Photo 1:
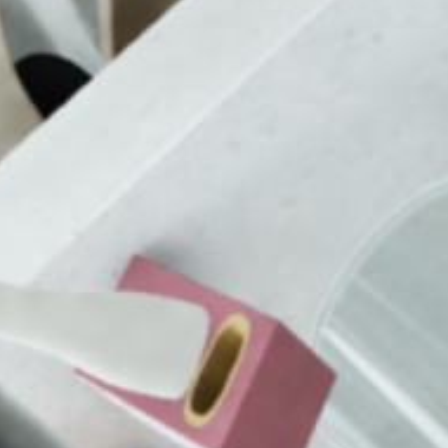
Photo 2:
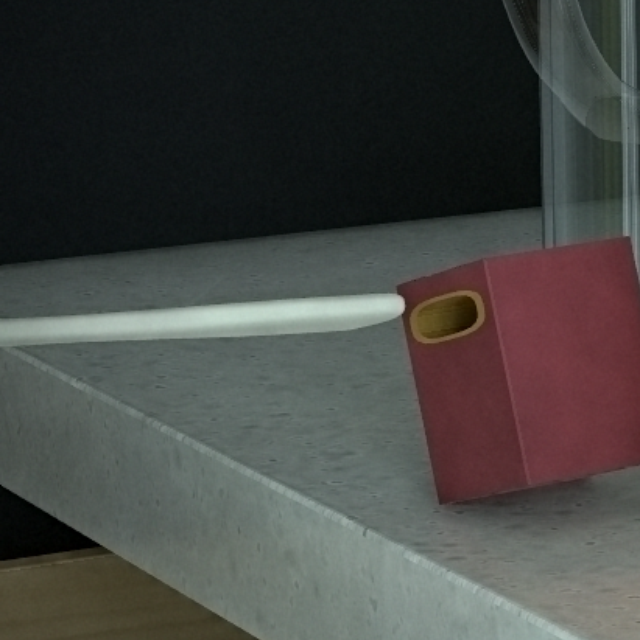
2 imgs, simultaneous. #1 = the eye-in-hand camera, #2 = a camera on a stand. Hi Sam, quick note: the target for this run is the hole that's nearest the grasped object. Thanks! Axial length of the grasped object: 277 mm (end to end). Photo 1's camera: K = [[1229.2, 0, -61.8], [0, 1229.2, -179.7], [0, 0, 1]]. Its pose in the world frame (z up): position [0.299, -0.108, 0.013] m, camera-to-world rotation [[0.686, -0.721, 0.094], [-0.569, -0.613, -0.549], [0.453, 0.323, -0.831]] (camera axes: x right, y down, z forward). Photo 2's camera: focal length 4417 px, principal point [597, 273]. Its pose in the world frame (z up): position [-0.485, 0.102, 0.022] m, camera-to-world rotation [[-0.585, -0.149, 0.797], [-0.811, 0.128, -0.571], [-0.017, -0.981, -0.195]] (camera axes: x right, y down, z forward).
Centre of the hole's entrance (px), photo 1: [217, 369]
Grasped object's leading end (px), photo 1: [193, 353]
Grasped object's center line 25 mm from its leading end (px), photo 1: [137, 341]
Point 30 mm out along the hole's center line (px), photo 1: [161, 323]
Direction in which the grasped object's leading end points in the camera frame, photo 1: [0.65, 0.39, 0.65]
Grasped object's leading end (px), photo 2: [375, 311]
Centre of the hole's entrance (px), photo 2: [446, 317]
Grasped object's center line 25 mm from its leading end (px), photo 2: [290, 316]
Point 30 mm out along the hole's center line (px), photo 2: [326, 336]
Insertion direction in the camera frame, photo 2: [0.81, -0.13, 0.57]
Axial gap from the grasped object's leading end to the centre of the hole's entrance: 18.1 mm
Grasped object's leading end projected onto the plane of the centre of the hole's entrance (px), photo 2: [447, 300]
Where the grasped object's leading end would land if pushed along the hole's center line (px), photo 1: [226, 380]

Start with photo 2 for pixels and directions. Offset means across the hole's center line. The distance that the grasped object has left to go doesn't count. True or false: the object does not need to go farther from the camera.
False

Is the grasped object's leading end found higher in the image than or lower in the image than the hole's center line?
Higher

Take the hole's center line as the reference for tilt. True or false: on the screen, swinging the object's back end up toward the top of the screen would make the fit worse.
True

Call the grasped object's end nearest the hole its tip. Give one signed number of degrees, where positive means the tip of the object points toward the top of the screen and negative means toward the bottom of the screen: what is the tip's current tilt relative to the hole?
-4

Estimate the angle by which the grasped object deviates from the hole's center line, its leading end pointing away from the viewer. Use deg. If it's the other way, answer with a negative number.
14

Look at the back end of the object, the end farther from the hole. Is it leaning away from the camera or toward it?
Toward it
